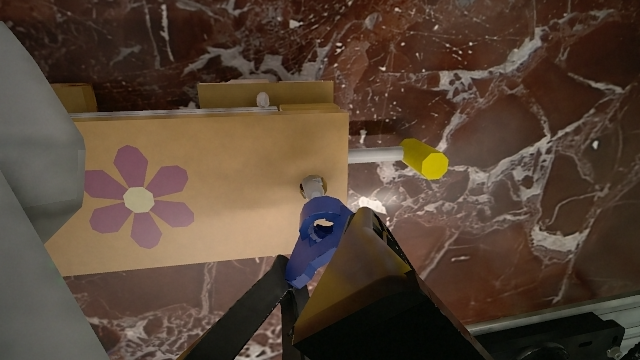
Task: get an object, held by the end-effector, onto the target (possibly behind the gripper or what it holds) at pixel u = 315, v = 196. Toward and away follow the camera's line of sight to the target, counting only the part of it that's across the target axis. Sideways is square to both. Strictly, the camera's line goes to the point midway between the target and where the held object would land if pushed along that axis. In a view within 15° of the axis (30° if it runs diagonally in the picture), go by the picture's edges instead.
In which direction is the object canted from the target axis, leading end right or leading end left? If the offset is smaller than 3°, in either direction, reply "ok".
right
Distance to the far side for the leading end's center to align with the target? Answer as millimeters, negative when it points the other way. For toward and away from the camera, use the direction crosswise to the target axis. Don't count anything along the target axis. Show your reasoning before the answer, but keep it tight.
Leading end at (324, 214), target at (315, 196)
Gap along the axis ≈ 11.9 mm
Pushed straight on, it lands at (319, 204)
Its miss has a component of 9.0 px to the far side
Scale that way ≈ 1.89 px/mm
Offset = 9.0 / 1.89 = 4.8 mm
Answer: -4.8
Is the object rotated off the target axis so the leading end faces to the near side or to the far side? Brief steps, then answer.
Leading end at (324, 214)
30 mm back along its center line: (325, 263)
If it were straight, that would be at (338, 250)
The difference has a component of 8.3 px to the far side
At about 2.29 px/mm, that's 8.3 / 2.29 = 3.6 mm
Its rear end leans asin(3.6 / 30) = 7° that way, so its leading end points to the near side
Answer: near side
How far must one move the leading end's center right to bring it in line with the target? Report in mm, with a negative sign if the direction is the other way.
-0.3
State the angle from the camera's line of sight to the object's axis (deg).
37
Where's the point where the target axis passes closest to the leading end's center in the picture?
(320, 206)
